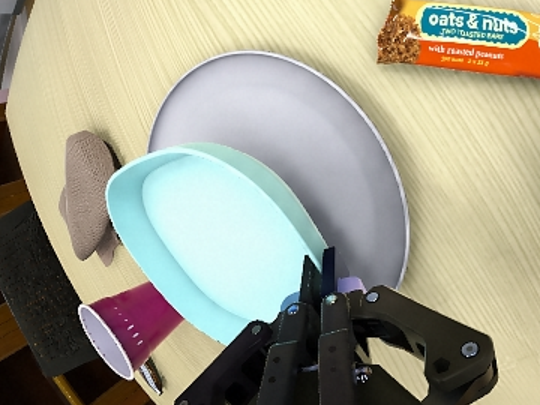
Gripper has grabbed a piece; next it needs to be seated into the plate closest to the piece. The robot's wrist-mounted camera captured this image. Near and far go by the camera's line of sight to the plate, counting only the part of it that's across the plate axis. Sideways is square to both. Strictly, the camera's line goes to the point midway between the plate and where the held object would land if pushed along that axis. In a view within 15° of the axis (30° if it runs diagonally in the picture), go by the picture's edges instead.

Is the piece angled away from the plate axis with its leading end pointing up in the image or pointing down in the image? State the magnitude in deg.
Up, 14°

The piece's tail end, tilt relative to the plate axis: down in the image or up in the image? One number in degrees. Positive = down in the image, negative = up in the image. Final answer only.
14

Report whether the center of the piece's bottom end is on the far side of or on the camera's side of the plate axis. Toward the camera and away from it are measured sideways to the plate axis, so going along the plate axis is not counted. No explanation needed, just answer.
Camera's side

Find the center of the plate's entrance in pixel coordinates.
(246, 218)

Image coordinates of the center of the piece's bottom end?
(235, 250)

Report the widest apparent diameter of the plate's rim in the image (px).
310 px

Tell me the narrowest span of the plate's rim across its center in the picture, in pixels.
237 px

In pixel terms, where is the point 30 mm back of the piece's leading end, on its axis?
(212, 278)

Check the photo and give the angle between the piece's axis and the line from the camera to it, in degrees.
57°

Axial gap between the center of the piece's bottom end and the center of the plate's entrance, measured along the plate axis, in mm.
34.7 mm

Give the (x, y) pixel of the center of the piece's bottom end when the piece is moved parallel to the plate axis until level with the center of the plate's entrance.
(261, 232)
